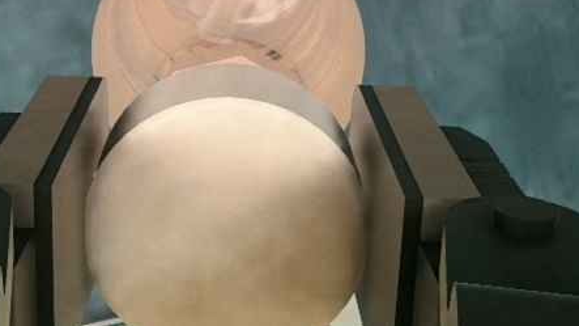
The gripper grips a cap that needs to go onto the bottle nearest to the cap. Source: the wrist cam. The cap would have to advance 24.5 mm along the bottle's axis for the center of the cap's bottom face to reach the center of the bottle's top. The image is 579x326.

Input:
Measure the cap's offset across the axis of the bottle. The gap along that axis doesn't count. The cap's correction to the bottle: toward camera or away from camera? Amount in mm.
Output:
Away from camera, 1.6 mm.
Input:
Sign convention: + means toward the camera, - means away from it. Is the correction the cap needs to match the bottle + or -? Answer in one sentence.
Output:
The correction is -.
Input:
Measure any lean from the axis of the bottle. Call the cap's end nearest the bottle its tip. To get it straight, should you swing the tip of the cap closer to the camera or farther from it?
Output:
farther
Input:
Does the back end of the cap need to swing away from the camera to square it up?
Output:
No
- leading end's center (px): x=226, y=188
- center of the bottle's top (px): x=227, y=142
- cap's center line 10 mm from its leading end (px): x=226, y=223
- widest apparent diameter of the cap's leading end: 259 px
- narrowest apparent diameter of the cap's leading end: 240 px
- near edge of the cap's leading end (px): x=227, y=63
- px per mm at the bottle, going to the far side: 6.9
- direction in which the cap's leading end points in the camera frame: [0.03, -0.28, 0.96]
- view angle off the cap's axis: 22°
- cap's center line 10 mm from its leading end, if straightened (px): x=226, y=218
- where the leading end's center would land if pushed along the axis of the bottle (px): x=227, y=131
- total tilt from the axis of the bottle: 3°
